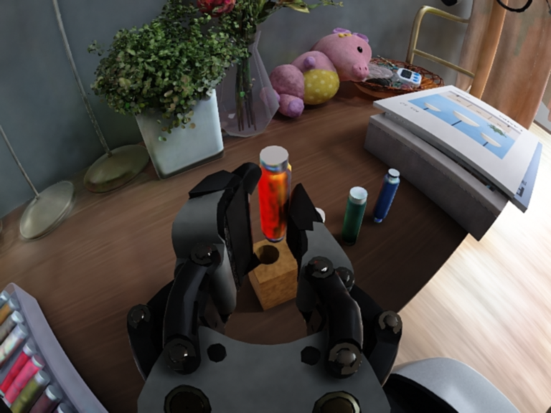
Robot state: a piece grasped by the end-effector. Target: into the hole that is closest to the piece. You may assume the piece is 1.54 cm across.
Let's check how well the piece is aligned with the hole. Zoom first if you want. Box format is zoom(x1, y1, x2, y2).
zoom(190, 150, 350, 310)
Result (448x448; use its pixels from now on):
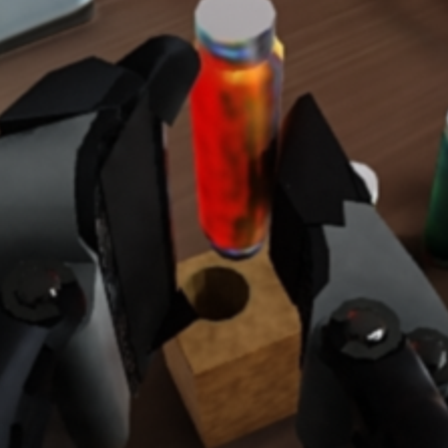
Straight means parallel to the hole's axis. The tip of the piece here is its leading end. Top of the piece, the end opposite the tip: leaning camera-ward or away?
Camera-ward
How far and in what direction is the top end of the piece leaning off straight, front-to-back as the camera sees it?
6° toward the camera
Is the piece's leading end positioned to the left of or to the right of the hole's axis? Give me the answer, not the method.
Right
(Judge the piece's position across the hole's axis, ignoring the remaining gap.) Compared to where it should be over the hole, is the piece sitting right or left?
right
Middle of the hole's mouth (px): (216, 293)
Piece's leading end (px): (236, 237)
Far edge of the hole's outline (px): (215, 265)
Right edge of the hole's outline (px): (250, 290)
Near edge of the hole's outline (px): (218, 321)
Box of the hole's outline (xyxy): [183, 266, 249, 321]
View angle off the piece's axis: 32 degrees
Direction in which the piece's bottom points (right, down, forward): [0.00, 0.62, 0.79]
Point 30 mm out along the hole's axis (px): (209, 214)
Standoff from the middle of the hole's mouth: 21.8 mm
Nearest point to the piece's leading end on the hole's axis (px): (211, 238)
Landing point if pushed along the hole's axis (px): (239, 291)
